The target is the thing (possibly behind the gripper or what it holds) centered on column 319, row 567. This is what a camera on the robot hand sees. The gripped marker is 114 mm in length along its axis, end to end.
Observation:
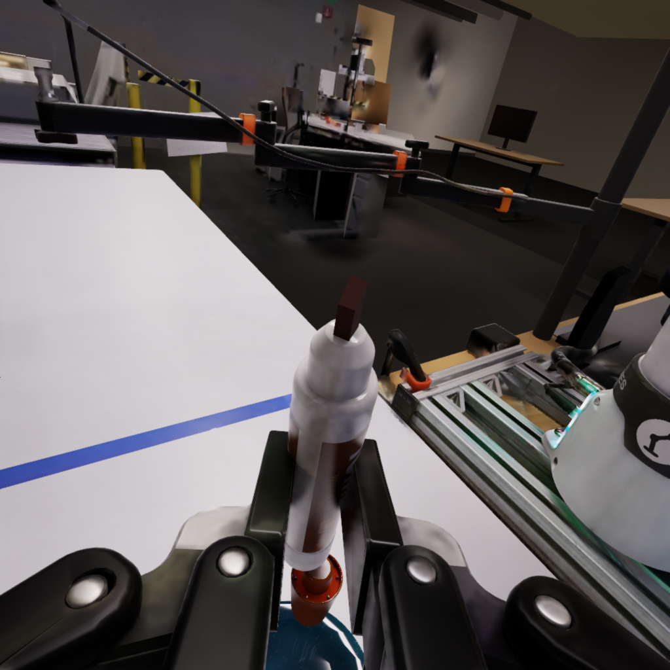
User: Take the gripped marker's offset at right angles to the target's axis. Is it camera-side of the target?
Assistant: No.
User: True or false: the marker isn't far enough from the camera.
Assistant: False
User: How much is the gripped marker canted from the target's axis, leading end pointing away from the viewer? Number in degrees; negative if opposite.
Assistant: 12
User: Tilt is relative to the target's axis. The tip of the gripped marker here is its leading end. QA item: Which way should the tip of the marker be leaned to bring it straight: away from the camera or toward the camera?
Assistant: The tip should be leaned 12° toward the camera.
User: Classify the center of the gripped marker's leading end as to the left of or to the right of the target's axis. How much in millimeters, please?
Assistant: left, 6.7 mm
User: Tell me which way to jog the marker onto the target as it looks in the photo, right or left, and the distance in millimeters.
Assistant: Right, 6.7 millimeters
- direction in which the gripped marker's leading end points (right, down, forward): [-0.12, 0.71, 0.69]
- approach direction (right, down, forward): [-0.16, 0.84, 0.52]
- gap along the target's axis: 7.4 mm
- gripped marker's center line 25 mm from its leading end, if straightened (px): [314, 498]
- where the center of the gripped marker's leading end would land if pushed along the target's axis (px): [302, 554]
